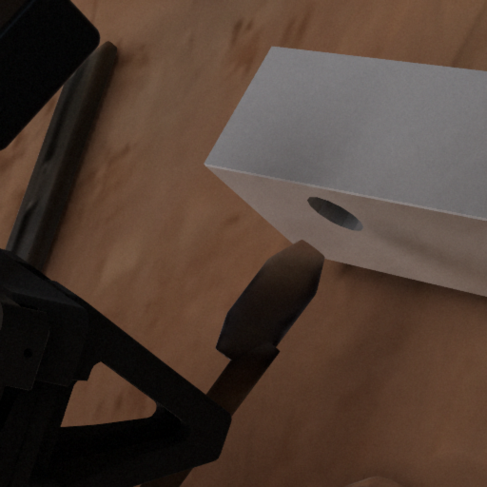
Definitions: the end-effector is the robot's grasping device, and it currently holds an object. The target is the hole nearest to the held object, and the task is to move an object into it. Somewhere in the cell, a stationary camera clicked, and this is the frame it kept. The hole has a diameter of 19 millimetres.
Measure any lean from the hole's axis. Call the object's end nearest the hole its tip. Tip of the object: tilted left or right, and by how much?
Right by 7°

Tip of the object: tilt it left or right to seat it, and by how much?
Left by 7°

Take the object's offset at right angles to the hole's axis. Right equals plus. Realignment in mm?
1 mm

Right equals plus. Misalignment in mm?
-1 mm

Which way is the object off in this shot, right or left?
It's off to the left.

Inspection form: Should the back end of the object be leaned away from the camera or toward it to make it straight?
The back end should be leaned 8° toward the camera.

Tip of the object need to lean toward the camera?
No

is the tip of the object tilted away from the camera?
no
